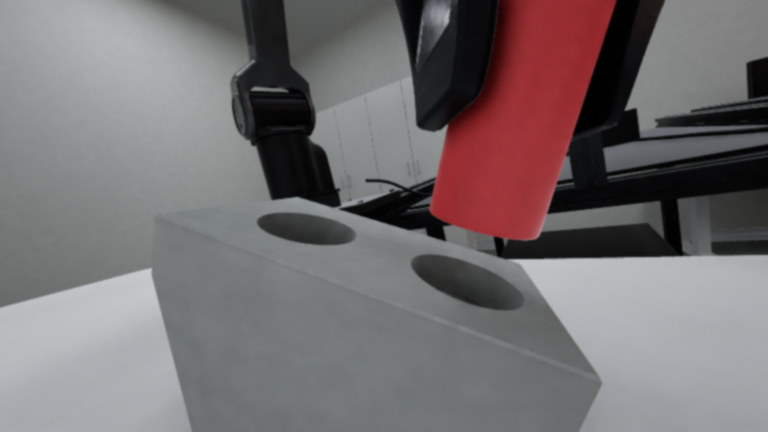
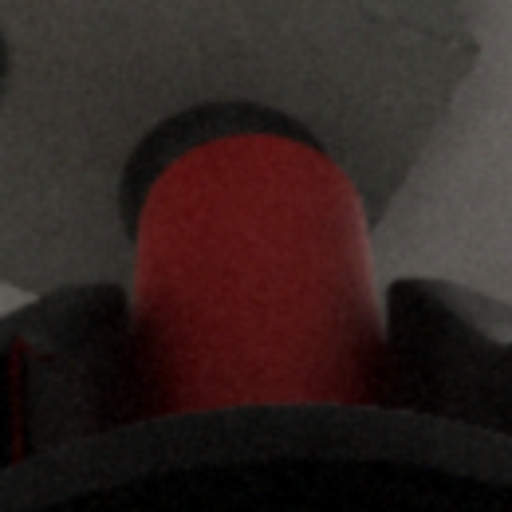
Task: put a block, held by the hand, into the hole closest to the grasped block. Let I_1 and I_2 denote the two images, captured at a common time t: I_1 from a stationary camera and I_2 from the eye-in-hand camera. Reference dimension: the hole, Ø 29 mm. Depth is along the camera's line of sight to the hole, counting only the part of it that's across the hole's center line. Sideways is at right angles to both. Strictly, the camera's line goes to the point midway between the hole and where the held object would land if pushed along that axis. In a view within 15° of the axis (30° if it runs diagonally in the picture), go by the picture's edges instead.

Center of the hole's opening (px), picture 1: [464, 277]
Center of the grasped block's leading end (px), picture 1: [480, 222]
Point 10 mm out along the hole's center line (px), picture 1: [476, 241]
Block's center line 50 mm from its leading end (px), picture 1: [538, 8]
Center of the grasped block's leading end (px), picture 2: [252, 229]
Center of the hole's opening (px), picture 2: [227, 197]
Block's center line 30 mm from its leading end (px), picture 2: [258, 391]
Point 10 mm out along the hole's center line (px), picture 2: [232, 238]
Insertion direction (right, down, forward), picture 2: [-0.10, -0.41, 0.91]
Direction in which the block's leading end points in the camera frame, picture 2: [-0.03, -0.42, 0.91]
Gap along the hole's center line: 14 mm
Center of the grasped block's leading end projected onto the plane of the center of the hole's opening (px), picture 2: [243, 169]
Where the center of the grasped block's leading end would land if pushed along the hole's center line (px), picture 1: [464, 271]

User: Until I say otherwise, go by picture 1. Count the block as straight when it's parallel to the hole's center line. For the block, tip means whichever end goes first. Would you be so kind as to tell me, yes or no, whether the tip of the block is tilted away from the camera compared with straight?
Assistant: Yes

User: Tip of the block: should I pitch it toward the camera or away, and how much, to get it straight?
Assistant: Toward, 3°

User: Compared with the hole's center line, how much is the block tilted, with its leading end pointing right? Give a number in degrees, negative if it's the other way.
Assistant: +2

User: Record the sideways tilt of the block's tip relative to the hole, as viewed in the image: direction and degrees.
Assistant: Right, 2°

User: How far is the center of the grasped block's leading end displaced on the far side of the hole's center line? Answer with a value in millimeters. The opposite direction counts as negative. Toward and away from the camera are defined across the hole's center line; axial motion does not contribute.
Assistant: +5
